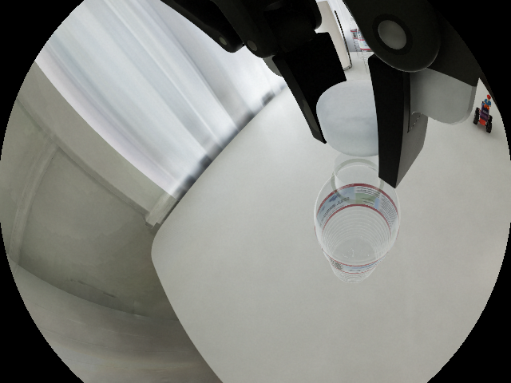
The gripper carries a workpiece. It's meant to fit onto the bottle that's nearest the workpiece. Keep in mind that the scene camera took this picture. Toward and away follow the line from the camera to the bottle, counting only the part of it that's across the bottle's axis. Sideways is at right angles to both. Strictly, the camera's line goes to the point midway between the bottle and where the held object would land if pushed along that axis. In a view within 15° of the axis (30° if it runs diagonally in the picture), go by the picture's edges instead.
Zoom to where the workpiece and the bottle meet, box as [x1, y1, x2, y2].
[260, 80, 440, 260]
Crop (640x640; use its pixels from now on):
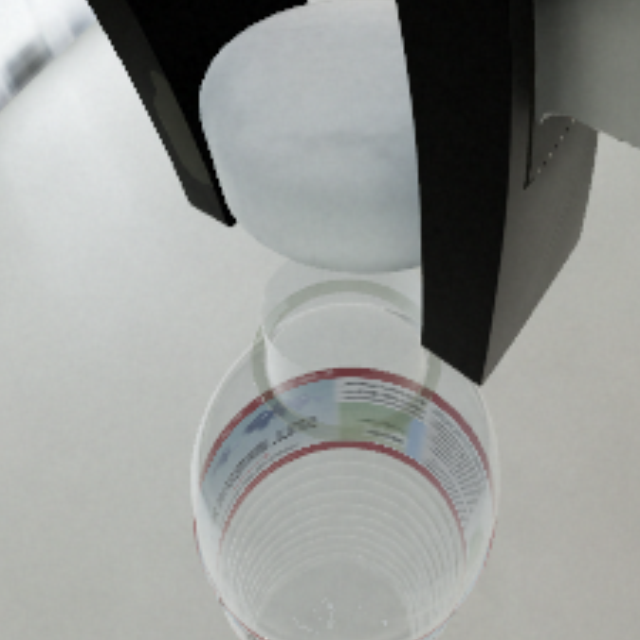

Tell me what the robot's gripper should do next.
Swing the workpiece's top 4 deg further from the camera, pivoting on its lower end. Shift the workpiece 3.5 mm to the left and 3.5 mm further from the camera. Then push it straight on.

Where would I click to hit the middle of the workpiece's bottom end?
(362, 164)

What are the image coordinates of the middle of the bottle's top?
(343, 303)

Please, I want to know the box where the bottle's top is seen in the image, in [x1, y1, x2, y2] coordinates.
[259, 242, 428, 376]

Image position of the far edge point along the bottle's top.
(340, 241)

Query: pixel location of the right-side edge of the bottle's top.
(428, 302)

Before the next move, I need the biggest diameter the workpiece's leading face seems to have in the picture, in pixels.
281 px

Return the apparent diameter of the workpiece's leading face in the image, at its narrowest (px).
195 px

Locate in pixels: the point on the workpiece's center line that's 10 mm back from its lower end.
(348, 78)

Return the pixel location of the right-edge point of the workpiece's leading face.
(500, 157)

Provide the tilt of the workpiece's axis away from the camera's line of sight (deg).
49 deg

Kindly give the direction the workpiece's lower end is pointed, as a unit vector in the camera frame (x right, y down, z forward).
[0.50, 0.49, 0.71]

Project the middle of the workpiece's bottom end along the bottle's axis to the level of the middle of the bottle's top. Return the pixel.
(371, 324)

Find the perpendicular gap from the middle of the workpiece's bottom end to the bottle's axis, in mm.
4.9 mm
